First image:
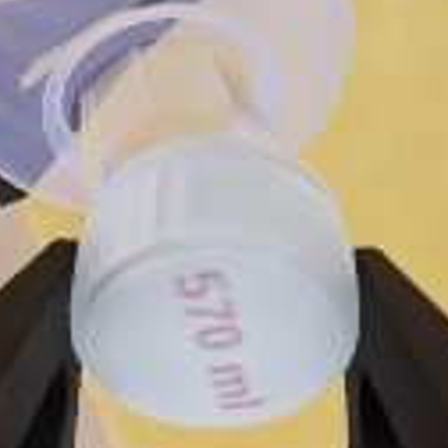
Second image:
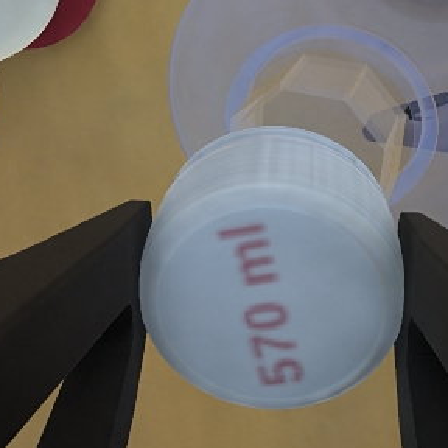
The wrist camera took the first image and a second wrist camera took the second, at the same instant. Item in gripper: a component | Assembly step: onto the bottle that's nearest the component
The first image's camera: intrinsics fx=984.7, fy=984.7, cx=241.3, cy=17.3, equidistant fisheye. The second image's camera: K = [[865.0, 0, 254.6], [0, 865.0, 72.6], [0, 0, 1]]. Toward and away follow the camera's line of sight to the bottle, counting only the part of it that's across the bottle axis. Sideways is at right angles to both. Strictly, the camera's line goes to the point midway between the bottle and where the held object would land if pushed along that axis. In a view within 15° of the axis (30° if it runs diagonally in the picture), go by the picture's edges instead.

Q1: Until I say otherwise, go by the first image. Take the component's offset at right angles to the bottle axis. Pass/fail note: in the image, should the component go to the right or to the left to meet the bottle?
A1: To the left
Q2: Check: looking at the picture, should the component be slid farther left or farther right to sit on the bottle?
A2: Farther left
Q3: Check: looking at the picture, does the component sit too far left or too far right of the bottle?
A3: Too far right
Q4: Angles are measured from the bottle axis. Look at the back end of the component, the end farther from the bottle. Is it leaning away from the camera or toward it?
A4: Toward it
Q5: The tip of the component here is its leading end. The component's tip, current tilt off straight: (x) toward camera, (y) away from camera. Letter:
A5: y
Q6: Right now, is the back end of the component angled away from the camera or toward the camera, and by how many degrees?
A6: Toward the camera, 5 degrees
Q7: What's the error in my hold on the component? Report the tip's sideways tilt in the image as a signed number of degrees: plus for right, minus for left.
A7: 12°
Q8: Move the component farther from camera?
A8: Yes
